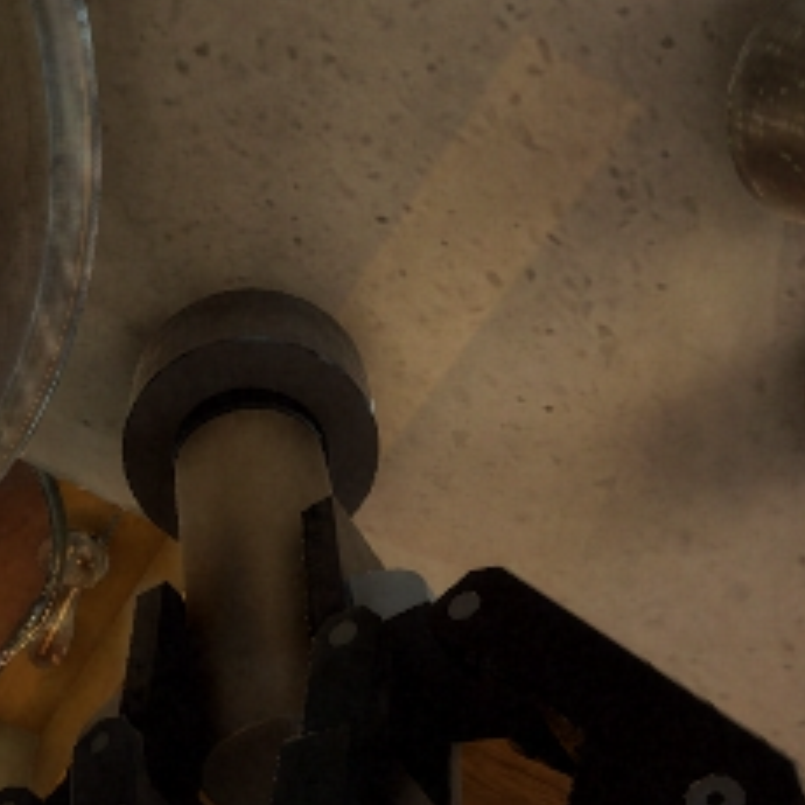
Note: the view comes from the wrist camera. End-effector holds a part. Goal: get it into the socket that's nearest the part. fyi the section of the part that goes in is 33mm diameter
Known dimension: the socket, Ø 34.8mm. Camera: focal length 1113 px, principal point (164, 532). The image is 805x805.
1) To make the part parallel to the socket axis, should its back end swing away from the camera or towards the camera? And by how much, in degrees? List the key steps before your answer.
If it were straight, the part would be seen about 30° from end-on
It's seen about 41° from end-on
Its back end leans 41 - 30 = 11° away from the camera, so its leading end points towards the camera
Final answer: 11° towards

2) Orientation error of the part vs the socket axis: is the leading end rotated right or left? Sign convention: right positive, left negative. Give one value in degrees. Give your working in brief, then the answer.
Leading end at (248, 462)
50 mm back along its center line: (277, 636)
If it were straight, that would be at (248, 600)
The difference has a component of 29.5 px right
At about 5.51 px/mm, that's 29.5 / 5.51 = 5.4 mm
Its back end leans asin(5.4 / 50) = 6° that way, so its leading end points left
Final answer: -6

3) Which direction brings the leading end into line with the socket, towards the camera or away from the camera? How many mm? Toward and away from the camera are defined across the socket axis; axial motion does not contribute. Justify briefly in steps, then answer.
Leading end at (248, 462), socket at (249, 457)
Gap along the axis ≈ 4.8 mm
Pushed straight in, it lands at (248, 451)
Its miss has a component of 6.2 px towards the camera
Scale that way ≈ 3.95 px/mm
Offset = 6.2 / 3.95 = 1.6 mm
Final answer: 1.6 mm away

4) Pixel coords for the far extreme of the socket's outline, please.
(249, 523)

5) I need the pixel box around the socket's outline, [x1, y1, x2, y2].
[172, 387, 328, 522]

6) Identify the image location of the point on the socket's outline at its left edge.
(171, 458)

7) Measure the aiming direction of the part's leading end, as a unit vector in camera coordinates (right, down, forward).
[-0.05, -0.69, 0.72]

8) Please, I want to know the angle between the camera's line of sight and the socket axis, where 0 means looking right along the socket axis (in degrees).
30

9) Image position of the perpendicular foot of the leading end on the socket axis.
(249, 468)
